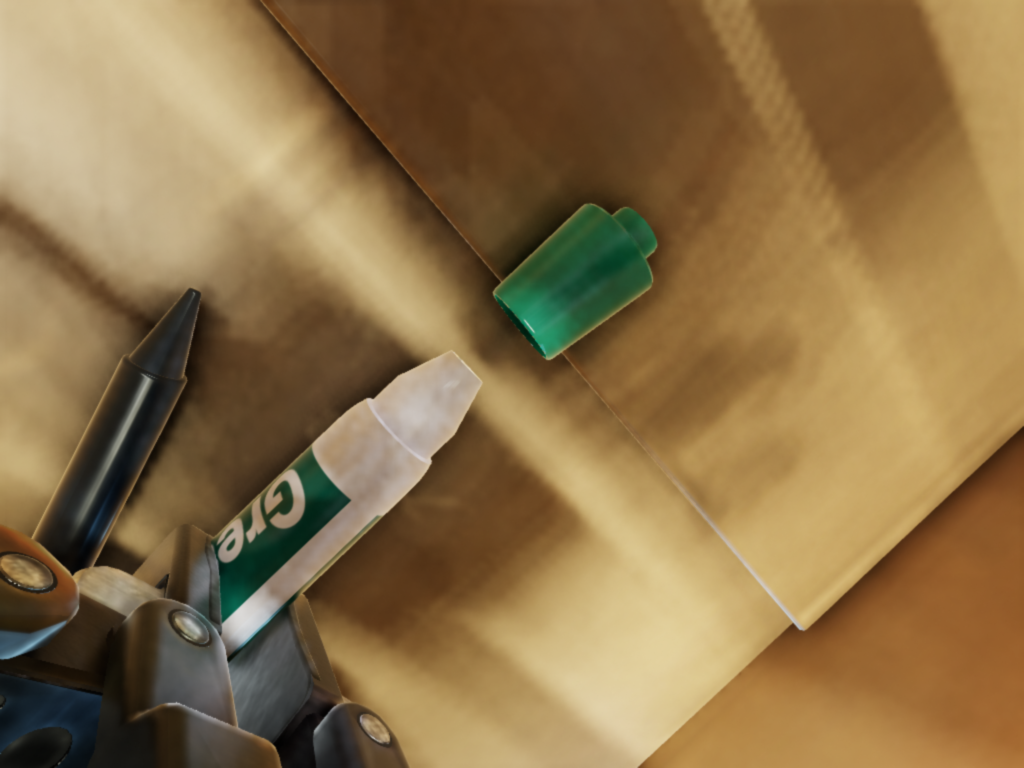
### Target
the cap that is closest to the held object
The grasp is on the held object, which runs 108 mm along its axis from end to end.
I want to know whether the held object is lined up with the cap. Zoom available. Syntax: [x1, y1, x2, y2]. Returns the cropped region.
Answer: [280, 210, 630, 560]
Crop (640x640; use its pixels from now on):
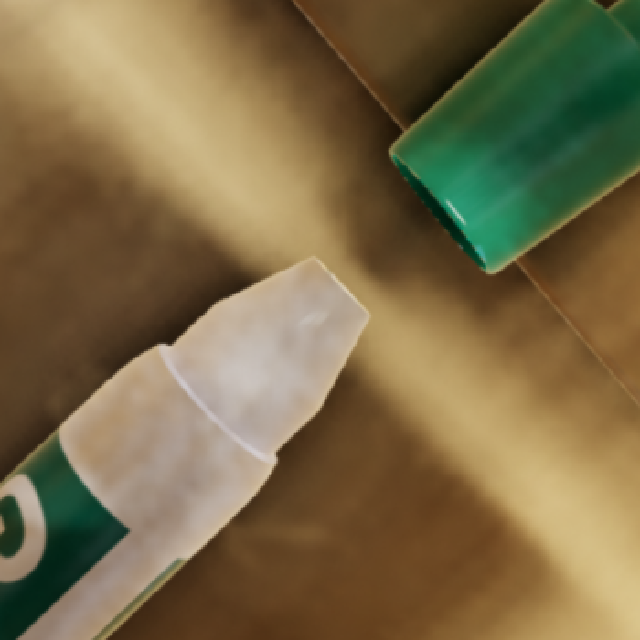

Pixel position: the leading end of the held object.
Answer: [342, 285]

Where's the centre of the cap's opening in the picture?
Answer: [439, 213]

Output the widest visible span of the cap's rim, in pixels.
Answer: 148 px

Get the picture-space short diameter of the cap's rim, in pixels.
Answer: 12 px

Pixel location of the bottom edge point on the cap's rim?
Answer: [486, 270]

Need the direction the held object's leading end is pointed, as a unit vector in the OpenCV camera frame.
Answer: [0.72, -0.69, 0.00]

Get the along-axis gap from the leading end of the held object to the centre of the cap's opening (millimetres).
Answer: 12.0 mm

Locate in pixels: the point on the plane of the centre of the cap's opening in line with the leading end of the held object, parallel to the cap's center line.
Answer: [436, 207]

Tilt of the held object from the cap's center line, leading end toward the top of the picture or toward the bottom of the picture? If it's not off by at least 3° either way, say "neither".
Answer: Up

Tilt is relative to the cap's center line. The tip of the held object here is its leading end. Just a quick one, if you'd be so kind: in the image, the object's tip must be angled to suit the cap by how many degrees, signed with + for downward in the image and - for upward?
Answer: +4.1°

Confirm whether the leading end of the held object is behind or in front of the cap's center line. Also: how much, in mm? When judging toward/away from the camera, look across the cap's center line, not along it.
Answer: Hard to tell from this view: probably between 4.0 mm in front and 6.0 mm behind. I'd look again from closer, or from another side.
